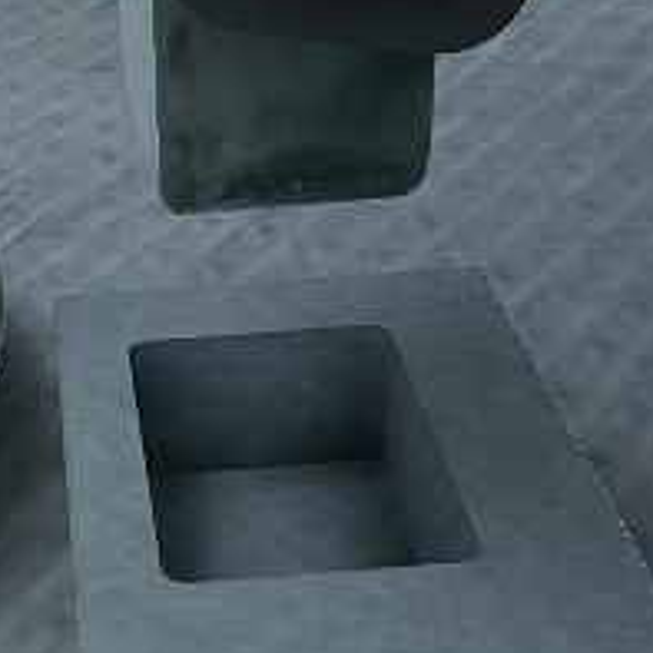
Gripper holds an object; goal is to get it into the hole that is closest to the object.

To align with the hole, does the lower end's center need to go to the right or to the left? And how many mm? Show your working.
Lower end at (262, 139), hole at (287, 439)
Gap along the axis ≈ 26.6 mm
Pushed straight in, it lands at (261, 437)
Its miss has a component of 26.0 px to the left
Scale that way ≈ 12.05 px/mm
Offset = 26.0 / 12.05 = 2.2 mm
Answer: Right, 2.2 mm

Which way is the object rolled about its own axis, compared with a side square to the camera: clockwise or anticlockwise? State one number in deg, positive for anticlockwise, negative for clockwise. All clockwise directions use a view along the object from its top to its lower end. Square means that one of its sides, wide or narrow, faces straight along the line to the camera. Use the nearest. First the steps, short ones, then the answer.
Across its lower end, its midline runs from (140, 149) to (383, 129)
Square to the camera, that would run from (140, 142) to (385, 136)
So it's rolled about 9° anticlockwise
Answer: 9

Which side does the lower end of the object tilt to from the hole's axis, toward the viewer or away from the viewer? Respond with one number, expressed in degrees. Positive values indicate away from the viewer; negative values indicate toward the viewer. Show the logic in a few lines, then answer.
Lower end at (262, 139)
10 mm back along its center line: (261, 8)
If it were straight, that would be at (262, 9)
The difference has a component of 0.6 px away from the viewer
At about 4.63 px/mm, that's 0.6 / 4.63 = 0.1 mm
Its top leans asin(0.1 / 10) = 1° that way, so its lower end points toward the viewer
Answer: -1

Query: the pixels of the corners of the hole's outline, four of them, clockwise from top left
(126, 342), (387, 322), (487, 560), (163, 585)

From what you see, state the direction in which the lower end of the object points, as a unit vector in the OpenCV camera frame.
[0.06, 0.84, 0.53]

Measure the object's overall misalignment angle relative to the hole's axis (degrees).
1°
